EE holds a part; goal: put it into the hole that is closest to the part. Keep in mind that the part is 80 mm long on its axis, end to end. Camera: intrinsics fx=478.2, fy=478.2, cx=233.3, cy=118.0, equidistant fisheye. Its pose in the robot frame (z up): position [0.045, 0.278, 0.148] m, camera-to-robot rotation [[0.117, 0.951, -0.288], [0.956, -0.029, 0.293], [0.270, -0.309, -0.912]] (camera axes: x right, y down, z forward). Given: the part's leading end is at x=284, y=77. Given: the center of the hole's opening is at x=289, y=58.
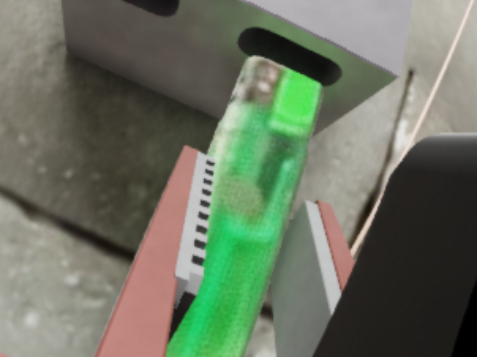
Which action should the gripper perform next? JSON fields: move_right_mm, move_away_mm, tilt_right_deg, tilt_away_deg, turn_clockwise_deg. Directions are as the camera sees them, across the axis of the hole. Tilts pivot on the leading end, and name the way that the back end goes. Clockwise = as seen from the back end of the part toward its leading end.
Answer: {"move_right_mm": -0.3, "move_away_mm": -9.4, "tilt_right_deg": -1, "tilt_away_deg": 0, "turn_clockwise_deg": 0}
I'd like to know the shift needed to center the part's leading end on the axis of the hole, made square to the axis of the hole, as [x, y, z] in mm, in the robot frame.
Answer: [-1.0, -2.1, 9.1]
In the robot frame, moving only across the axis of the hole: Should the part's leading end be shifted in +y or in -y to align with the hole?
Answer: -y
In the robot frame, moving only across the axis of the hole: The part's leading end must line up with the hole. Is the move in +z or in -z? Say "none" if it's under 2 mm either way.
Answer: +z
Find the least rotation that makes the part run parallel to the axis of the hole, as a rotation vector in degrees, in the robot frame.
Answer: [0, 0, -1]
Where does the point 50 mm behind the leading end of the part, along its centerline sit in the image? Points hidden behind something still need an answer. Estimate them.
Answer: x=220, y=267
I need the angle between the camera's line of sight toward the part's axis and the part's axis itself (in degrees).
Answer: 61°
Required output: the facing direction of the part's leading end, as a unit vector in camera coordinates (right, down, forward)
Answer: [0.32, -0.87, 0.38]
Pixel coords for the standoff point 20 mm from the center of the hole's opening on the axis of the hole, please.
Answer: x=264, y=131
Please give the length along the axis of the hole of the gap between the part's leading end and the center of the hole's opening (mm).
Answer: 0.2 mm
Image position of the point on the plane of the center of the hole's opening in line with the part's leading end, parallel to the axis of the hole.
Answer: x=284, y=77
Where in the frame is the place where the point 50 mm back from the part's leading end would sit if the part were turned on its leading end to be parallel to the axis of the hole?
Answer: x=218, y=266
